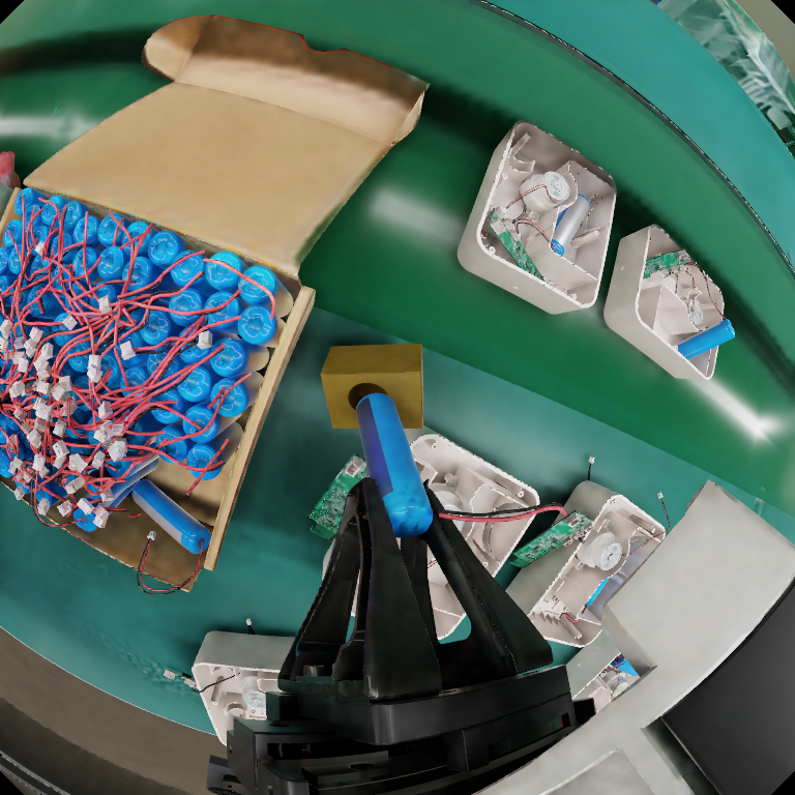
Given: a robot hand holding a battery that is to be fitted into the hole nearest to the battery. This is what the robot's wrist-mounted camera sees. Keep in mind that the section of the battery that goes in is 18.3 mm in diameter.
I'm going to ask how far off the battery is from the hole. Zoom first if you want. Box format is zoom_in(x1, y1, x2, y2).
zoom_in(270, 350, 470, 550)
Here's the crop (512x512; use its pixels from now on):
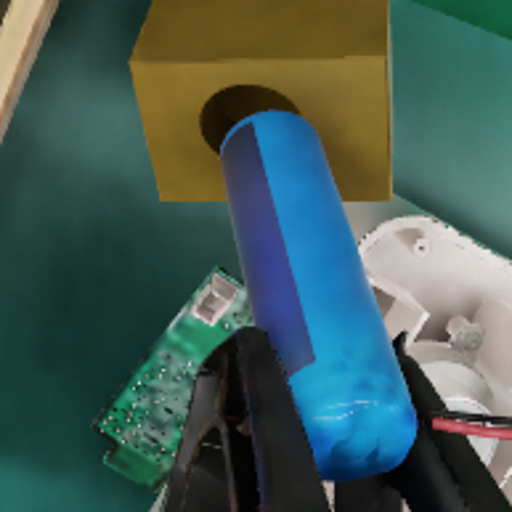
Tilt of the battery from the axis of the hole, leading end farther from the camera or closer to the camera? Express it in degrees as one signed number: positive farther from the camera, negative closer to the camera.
+6
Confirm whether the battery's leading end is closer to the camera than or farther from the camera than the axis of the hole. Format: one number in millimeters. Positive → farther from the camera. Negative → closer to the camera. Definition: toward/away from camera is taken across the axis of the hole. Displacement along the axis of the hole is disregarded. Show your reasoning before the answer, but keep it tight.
Leading end at [269, 150], hole at [251, 127]
Gap along the axis ≈ 2.9 mm
Pushed straight in, it lands at [271, 139]
Its miss has a component of 9.0 px farther from the camera
Scale that way ≈ 4.26 px/mm
Offset = 9.0 / 4.26 = 2.1 mm
Answer: +2.1
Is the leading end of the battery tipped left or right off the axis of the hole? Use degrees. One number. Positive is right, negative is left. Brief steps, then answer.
Leading end at [269, 150]
50 mm back along its center line: [328, 360]
If it were straight, that would be at [232, 376]
The difference has a component of 91.1 px right
At about 7.08 px/mm, that's 91.1 / 7.08 = 12.9 mm
Its back end leans asin(12.9 / 50) = 15° that way, so its leading end points left
Answer: -15
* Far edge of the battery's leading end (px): [263, 190]
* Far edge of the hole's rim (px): [245, 166]
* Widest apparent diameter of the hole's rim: 106 px
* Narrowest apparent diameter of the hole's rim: 81 px
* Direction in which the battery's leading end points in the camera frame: [-0.21, -0.57, 0.79]
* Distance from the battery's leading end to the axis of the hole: 4.4 mm
